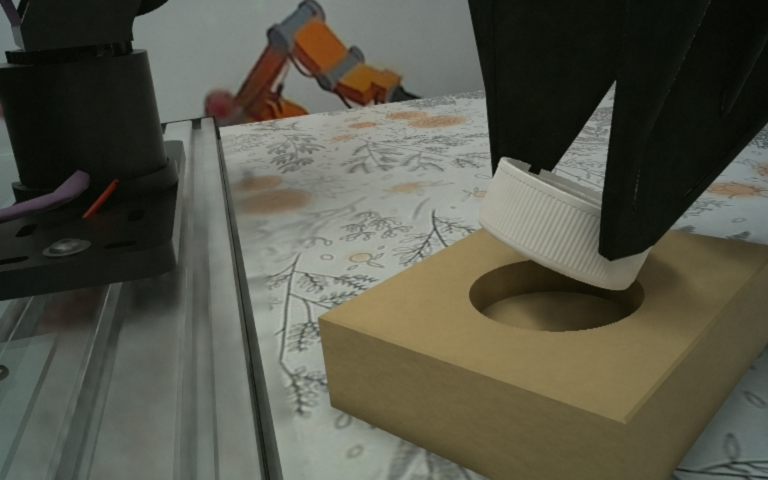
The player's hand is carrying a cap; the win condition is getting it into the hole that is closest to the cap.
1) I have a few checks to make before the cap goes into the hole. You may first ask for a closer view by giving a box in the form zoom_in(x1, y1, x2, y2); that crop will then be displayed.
zoom_in(398, 100, 768, 470)
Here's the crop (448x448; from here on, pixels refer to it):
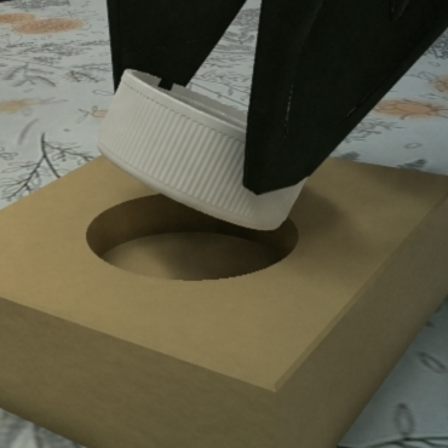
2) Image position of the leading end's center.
[184, 185]
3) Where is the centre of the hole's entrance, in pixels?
[189, 231]
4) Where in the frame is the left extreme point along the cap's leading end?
[94, 145]
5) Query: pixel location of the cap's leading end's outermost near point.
[193, 210]
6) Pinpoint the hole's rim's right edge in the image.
[297, 230]
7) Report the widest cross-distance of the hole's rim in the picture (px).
212
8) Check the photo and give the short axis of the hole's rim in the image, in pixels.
89
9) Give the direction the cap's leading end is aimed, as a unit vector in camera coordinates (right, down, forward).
[-0.37, 0.89, 0.25]
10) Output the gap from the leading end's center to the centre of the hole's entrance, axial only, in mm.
8.8
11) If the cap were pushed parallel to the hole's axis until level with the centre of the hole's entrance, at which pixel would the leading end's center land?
[185, 225]
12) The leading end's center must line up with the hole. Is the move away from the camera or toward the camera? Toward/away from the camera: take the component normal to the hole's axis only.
toward
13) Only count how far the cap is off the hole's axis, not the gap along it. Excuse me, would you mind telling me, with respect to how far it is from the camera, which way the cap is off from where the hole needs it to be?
Too far from the camera
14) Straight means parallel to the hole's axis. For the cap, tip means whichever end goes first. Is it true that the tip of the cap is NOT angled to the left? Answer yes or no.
no
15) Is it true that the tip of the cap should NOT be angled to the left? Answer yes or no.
yes
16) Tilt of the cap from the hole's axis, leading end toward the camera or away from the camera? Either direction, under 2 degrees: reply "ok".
toward
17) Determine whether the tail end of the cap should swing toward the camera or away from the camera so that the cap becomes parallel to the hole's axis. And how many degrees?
11 degrees toward
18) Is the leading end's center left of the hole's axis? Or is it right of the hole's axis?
left
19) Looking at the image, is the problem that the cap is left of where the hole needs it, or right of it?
It's left of it.
